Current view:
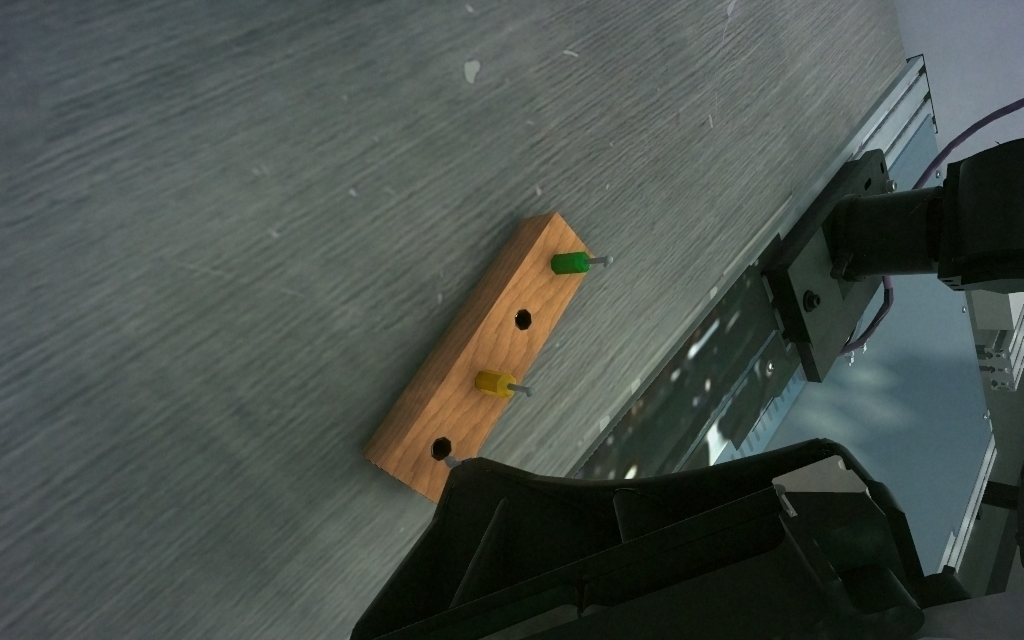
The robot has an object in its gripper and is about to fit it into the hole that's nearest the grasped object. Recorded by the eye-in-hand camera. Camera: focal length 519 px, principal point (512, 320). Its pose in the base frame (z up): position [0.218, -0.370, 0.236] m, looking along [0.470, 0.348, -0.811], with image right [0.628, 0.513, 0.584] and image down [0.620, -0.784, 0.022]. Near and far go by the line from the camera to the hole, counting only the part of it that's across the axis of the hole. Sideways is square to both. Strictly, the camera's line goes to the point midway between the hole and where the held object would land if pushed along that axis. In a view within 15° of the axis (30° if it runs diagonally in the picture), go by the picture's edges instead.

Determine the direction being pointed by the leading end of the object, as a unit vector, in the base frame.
[0.01, 0.02, -1.00]
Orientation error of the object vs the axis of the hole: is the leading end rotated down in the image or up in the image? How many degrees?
1° up
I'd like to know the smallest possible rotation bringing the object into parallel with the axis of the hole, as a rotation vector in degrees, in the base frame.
[-1, 1, 0]
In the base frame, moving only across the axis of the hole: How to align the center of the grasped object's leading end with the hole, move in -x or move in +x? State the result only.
-x
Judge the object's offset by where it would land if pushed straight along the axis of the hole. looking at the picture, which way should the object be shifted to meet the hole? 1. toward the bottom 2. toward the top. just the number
2
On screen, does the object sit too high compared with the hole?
No
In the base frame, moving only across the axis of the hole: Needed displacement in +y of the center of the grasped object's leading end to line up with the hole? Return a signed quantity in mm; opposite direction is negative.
+3
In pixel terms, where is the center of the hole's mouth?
(441, 448)
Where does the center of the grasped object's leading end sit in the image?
(445, 458)
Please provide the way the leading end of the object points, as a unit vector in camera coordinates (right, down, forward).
[-0.57, -0.03, 0.82]
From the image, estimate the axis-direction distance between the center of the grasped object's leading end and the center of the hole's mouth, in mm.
5
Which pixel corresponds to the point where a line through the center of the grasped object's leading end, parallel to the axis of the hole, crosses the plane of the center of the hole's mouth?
(439, 455)
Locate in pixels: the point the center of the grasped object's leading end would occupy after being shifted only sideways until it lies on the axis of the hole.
(447, 452)
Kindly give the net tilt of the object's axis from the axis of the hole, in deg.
1
